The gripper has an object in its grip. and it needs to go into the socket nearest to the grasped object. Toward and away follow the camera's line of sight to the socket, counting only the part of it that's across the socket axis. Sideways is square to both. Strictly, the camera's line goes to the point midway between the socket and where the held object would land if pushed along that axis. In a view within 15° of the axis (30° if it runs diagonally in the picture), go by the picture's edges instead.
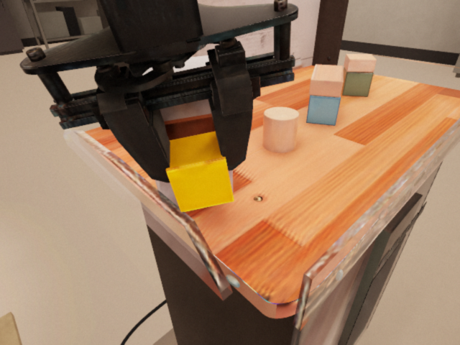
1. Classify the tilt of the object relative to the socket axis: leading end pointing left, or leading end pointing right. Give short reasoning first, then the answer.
Leading end at [198, 156]
20 mm back along its center line: [201, 177]
If it were straight, that would be at [209, 173]
The difference has a component of 8.8 px left
At about 1.91 px/mm, that's 8.8 / 1.91 = 4.6 mm
Its back end leans asin(4.6 / 20) = 13° that way, so its leading end points right
So: Right
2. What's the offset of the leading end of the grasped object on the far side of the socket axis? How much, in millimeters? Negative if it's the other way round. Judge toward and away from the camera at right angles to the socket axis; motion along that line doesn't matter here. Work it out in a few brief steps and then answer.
Leading end at [198, 156], socket at [195, 146]
Gap along the axis ≈ 4.8 mm
Pushed straight in, it lands at [196, 152]
Its miss has a component of 5.6 px away from the camera
Scale that way ≈ 1.46 px/mm
Offset = 5.6 / 1.46 = 3.8 mm
So: 3.8
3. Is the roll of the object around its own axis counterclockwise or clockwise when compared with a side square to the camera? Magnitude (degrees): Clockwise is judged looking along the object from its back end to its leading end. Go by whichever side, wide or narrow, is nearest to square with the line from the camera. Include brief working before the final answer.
Across its leading end, its midline runs from [173, 161] to [223, 151]
Square to the camera, that would run from [173, 159] to [223, 153]
So it's rolled about 6° counterclockwise
So: 6° counterclockwise
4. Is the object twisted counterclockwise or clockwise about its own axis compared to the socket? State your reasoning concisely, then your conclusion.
Across its leading end, its midline runs from [173, 161] to [223, 151]
Matched to the socket, that would run from [173, 158] to [223, 154]
So it's rolled about 8° counterclockwise
So: Counterclockwise
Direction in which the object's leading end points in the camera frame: [-0.15, -0.60, 0.78]
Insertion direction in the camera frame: [-0.37, -0.51, 0.78]
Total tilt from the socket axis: 13°
